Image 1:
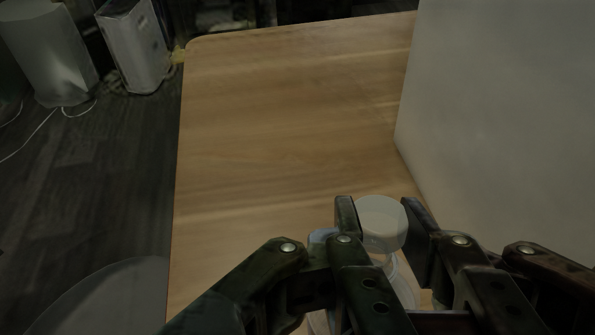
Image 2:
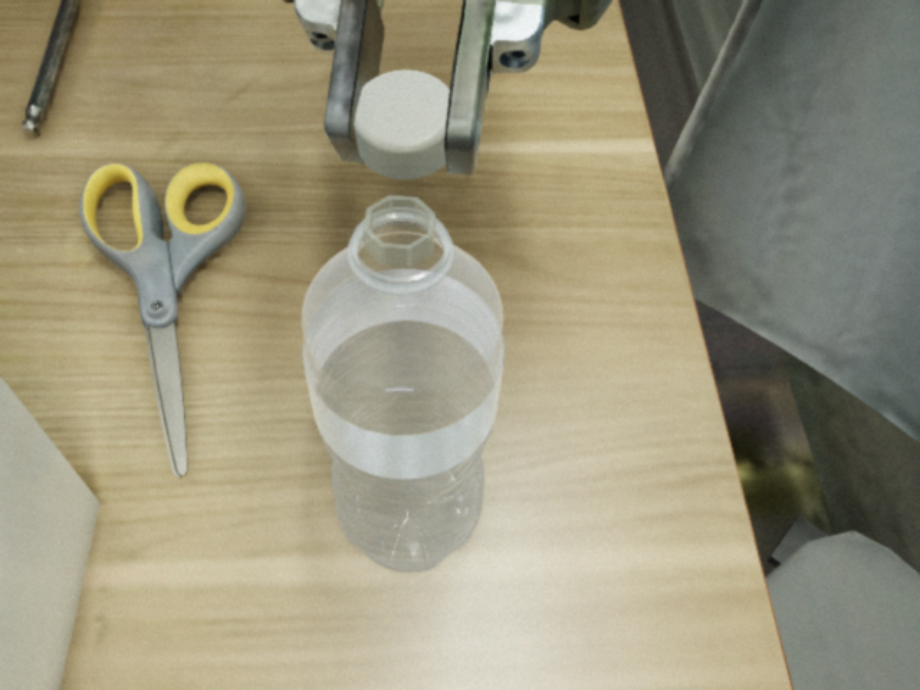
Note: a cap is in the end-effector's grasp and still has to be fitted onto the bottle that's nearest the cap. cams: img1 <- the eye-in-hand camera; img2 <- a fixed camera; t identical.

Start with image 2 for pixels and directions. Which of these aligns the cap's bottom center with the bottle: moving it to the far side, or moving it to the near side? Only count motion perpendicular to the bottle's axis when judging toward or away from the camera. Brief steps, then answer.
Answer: Image 2: bottom at (406, 138), bottle at (399, 221)
Image 1: bottom at (376, 231), bottle at (371, 249)
Let g be the gap along the axis, d the offset away from image 2's camera, and s the offset to the right in image 2
s ≈ 2.4 mm
In image 2 it looks 20.5 mm out along the axis: 0.68 g + 0.74 d - 0.01 s = 20.5
In image 1 it looks 7.8 mm out along the axis: 0.55 g - 0.74 d - 0.38 s = 7.8
Solving: g = 23.8 mm, d = 5.9 mm
So: Near side

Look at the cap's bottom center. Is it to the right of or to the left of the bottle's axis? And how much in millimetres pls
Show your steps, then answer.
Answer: Bottom at (406, 138), bottle at (399, 221)
Gap along the axis ≈ 23.8 mm
Pushed straight on, it lands at (408, 205)
Its miss has a component of 9.0 px right
Scale that way ≈ 3.69 px/mm
Offset = 9.0 / 3.69 = 2.4 mm
So: 2.4 mm right

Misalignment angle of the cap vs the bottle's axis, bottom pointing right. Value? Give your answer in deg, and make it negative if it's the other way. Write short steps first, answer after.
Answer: Bottom at (406, 138)
10 mm back along its center line: (403, 110)
If it were straight, that would be at (406, 106)
The difference has a component of 2.6 px left
At about 4.18 px/mm, that's 2.6 / 4.18 = 0.6 mm
Its back end leans asin(0.6 / 10) = 3° that way, so its bottom points right
So: 3

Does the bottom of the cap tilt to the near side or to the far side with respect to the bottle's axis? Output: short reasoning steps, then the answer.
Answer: If it were straight, the cap would be seen about 48° from end-on
It's seen about 40° from end-on
Its back end leans 48 - 40 = 8° to the near side, so its bottom points to the far side
So: Far side
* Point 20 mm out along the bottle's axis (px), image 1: (376, 225)
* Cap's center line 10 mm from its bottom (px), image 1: (379, 214)
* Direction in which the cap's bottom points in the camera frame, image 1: [0.00, 0.80, 0.59]
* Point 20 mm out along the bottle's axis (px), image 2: (397, 166)
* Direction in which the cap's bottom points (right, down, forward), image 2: [0.02, 0.43, 0.90]
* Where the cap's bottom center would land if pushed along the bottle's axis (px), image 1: (370, 260)
